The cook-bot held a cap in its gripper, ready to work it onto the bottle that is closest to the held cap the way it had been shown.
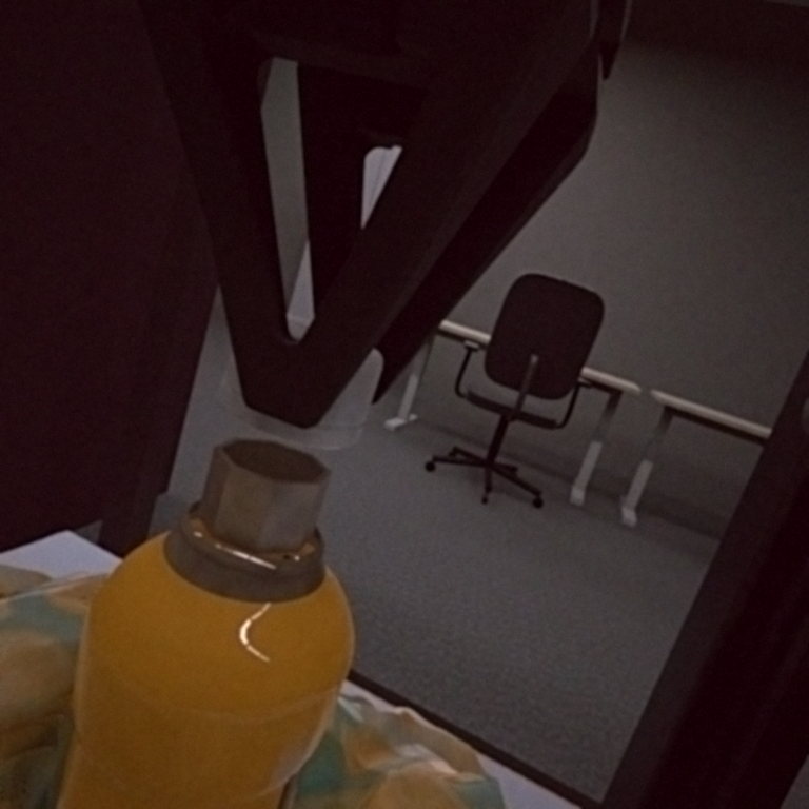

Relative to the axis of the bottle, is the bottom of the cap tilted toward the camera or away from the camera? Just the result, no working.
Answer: away
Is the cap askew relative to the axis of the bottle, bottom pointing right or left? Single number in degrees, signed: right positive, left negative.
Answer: -2
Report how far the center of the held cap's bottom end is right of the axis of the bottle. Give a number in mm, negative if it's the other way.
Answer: +1
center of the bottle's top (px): [275, 459]
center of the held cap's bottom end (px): [290, 416]
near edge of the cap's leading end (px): [283, 440]
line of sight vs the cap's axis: 72 deg
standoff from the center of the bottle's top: 11 mm
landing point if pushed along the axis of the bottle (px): [277, 460]
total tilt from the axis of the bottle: 4 deg
